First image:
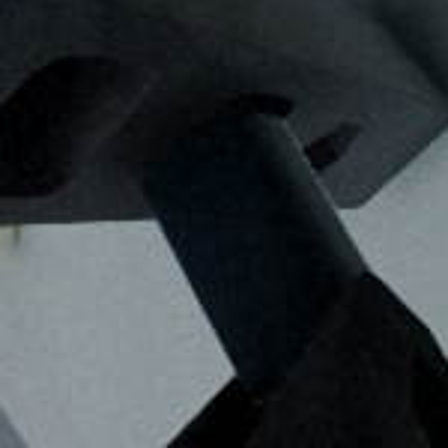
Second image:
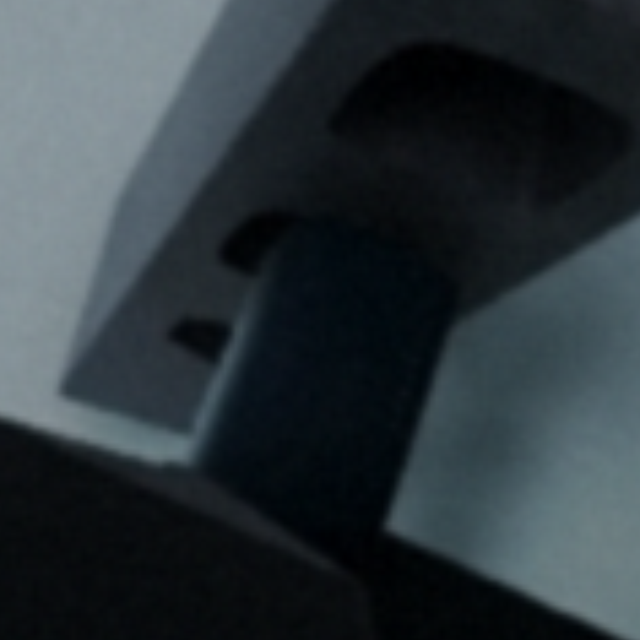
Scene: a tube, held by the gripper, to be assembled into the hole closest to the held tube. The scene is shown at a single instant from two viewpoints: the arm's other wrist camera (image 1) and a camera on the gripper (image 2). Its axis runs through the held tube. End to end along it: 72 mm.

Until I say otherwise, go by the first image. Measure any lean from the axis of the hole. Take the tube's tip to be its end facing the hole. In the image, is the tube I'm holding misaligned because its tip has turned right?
Yes

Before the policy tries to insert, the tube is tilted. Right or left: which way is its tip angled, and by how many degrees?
Right, 8 degrees

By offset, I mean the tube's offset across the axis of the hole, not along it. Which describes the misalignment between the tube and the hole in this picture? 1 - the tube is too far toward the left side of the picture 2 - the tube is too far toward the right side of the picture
1

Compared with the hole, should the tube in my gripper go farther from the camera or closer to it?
It should go farther from the camera.
